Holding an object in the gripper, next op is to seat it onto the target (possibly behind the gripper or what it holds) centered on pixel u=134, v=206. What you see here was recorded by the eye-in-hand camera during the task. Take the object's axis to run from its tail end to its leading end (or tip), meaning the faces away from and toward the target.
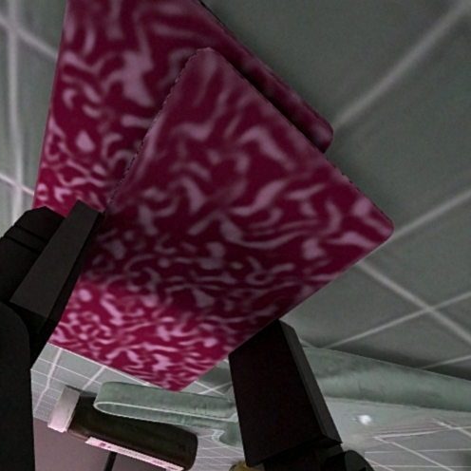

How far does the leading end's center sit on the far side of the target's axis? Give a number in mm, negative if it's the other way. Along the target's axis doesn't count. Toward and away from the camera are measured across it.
5.6

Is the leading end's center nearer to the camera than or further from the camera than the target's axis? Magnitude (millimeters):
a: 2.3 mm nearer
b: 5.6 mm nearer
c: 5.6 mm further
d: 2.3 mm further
c

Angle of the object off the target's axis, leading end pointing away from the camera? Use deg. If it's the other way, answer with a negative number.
15

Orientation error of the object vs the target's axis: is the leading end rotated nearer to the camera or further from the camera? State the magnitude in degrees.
15° further

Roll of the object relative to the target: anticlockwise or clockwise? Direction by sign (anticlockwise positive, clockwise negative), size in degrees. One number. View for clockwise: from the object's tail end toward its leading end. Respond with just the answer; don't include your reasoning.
-1

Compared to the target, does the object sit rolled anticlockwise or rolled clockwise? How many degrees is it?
1° clockwise

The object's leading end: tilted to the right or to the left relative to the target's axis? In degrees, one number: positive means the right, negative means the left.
-8

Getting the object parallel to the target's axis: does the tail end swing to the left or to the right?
left

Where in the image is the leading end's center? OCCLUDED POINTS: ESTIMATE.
(181, 289)

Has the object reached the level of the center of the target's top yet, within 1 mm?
no

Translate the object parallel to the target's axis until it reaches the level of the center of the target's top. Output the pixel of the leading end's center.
(194, 247)
